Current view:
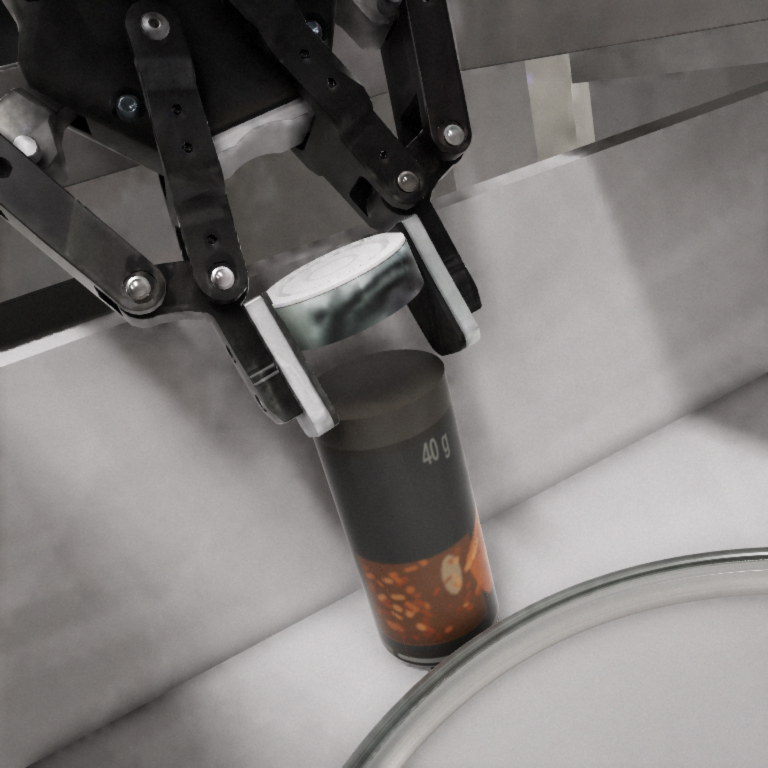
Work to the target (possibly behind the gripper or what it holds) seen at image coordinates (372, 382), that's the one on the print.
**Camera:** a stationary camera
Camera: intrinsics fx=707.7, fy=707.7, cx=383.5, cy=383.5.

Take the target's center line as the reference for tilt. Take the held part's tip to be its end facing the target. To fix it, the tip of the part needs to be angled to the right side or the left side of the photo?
It needs to be angled to the left side.

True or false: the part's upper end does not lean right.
true

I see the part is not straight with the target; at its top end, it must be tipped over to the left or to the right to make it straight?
It must be tipped to the right.

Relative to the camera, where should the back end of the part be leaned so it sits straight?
Toward the camera

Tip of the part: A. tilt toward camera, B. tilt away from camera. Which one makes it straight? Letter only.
B
